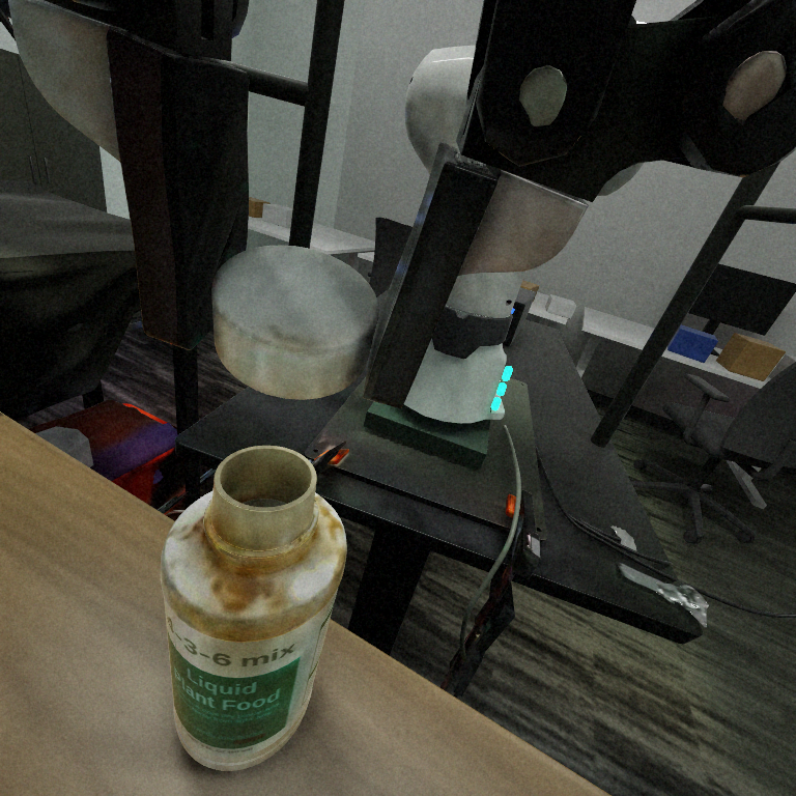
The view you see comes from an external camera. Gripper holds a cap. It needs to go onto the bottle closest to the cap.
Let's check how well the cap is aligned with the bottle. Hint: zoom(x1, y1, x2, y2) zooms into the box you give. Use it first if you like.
zoom(110, 220, 430, 540)
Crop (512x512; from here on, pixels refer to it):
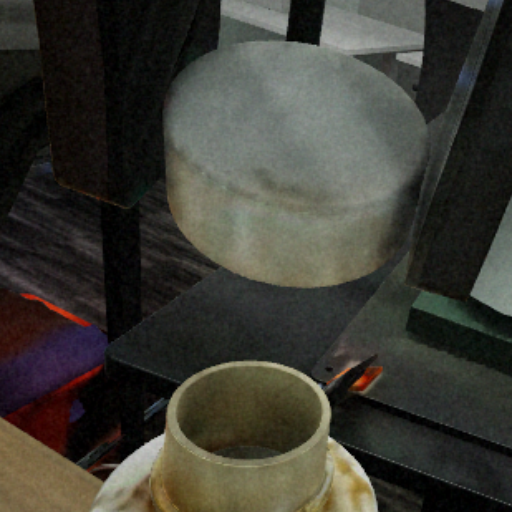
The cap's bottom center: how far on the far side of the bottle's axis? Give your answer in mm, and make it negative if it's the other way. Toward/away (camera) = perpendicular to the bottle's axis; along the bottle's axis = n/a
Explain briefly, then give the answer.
Bottom at (297, 194), bottle at (252, 407)
Gap along the axis ≈ 32.0 mm
Pushed straight on, it lands at (274, 407)
Its miss has a component of 0.1 px away from the camera
Scale that way ≈ 4.92 px/mm
Offset = 0.1 / 4.92 = 0.0 mm
So: 0.0
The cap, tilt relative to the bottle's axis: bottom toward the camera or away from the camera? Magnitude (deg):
Away, 22 degrees
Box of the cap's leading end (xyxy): [168, 116, 412, 289]
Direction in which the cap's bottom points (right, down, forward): [-0.28, 0.60, 0.75]
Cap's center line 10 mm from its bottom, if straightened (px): (306, 108)
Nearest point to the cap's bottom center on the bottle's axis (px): (270, 191)
